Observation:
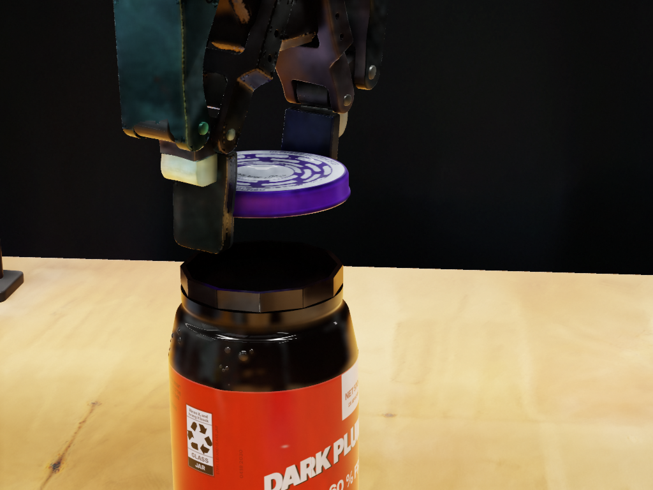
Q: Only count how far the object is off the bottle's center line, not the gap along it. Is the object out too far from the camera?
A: Yes
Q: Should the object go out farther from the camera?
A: No
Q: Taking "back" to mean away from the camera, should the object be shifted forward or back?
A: forward
